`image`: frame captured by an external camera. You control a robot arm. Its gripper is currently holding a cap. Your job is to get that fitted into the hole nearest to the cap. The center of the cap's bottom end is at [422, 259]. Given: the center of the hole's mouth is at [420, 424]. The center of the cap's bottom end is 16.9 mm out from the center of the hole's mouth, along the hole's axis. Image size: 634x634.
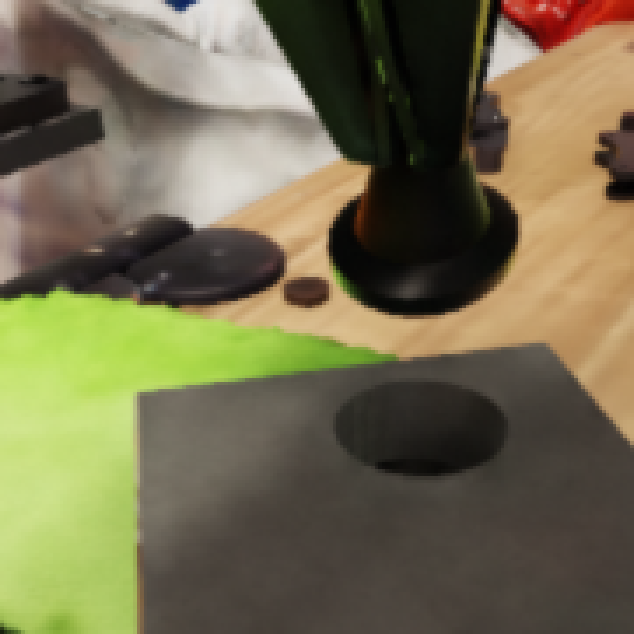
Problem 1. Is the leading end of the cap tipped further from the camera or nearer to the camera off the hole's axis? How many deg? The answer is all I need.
16.8 deg further

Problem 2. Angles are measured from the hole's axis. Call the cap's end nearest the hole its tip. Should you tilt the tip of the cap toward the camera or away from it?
toward

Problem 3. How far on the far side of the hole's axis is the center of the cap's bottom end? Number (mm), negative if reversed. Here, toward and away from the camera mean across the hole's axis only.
-0.6
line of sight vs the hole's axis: 57.2 deg

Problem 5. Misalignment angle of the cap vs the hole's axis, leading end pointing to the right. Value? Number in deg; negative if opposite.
3.6

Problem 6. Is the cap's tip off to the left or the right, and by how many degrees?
The right, 3.6°
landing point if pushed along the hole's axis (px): [413, 427]
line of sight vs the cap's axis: 51.4 deg
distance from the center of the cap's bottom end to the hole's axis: 0.9 mm
